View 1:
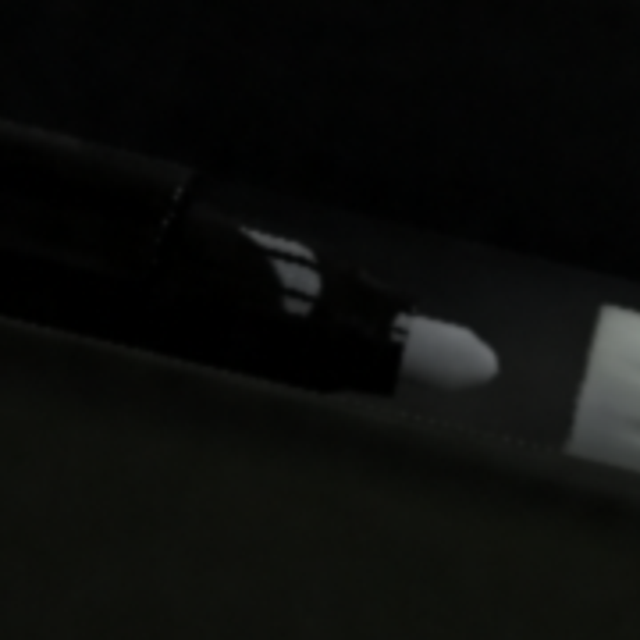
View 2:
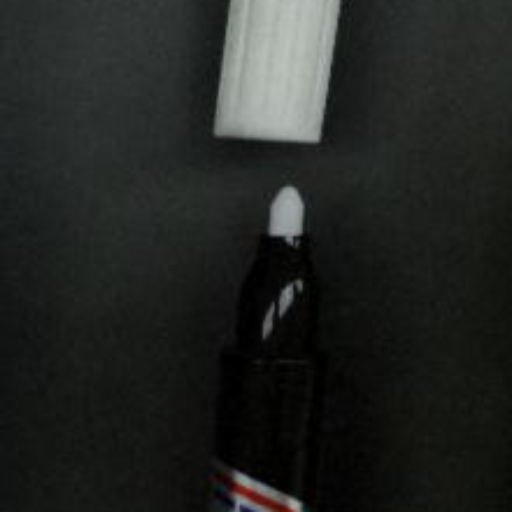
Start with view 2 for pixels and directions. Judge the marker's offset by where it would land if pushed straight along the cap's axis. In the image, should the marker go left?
Yes
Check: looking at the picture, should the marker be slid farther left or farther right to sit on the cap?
Farther left
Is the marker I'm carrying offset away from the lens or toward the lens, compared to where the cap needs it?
It's offset toward the lens.
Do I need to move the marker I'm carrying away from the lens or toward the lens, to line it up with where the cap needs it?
I need to move it away from the lens.
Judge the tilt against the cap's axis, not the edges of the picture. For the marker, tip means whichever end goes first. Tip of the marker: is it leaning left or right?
Left.
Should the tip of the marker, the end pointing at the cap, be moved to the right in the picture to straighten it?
Yes
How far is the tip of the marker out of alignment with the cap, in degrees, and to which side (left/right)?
3.8 degrees, left
